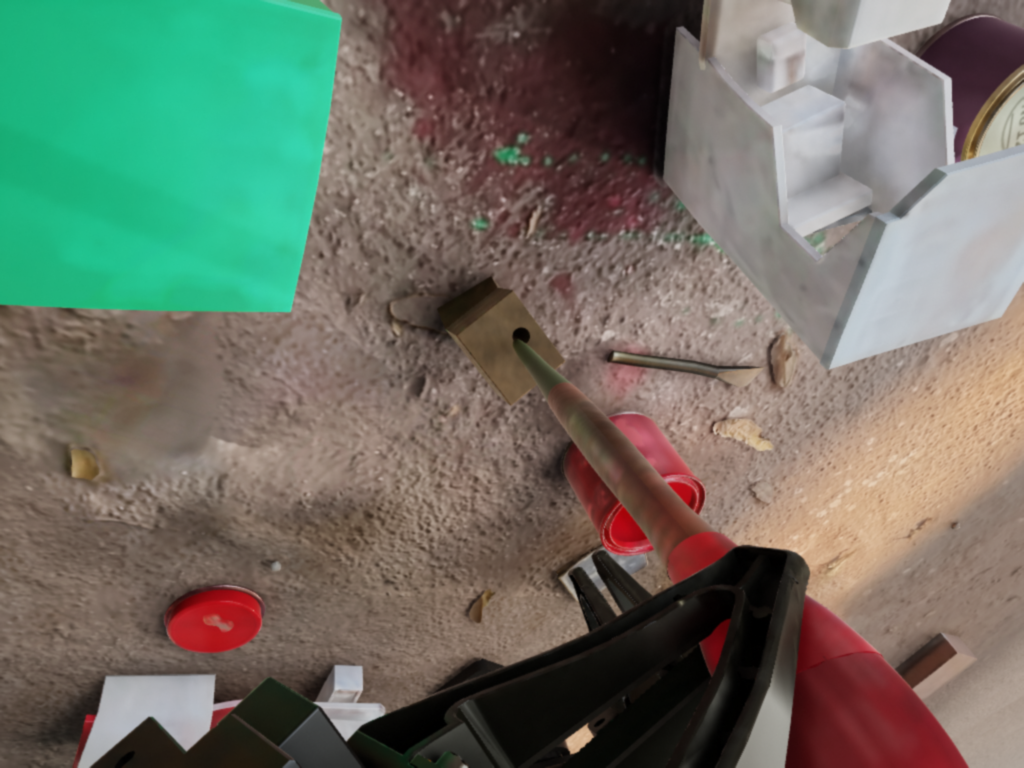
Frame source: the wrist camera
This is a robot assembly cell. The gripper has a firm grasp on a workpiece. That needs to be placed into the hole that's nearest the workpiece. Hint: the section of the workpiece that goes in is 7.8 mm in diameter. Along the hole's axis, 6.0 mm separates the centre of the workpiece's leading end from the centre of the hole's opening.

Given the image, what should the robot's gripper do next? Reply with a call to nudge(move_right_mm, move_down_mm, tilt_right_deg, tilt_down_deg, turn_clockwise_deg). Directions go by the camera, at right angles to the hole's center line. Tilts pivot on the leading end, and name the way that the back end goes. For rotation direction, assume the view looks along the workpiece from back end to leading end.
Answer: nudge(4.2, -2.5, 4, -5, 0)
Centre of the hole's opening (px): (521, 336)
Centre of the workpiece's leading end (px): (516, 342)
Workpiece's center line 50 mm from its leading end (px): (533, 362)
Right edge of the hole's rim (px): (530, 336)
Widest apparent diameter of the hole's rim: 18 px
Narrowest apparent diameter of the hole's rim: 17 px
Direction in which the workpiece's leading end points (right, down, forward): [-0.15, -0.24, 0.96]
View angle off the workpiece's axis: 14.0°
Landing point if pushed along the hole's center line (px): (513, 341)
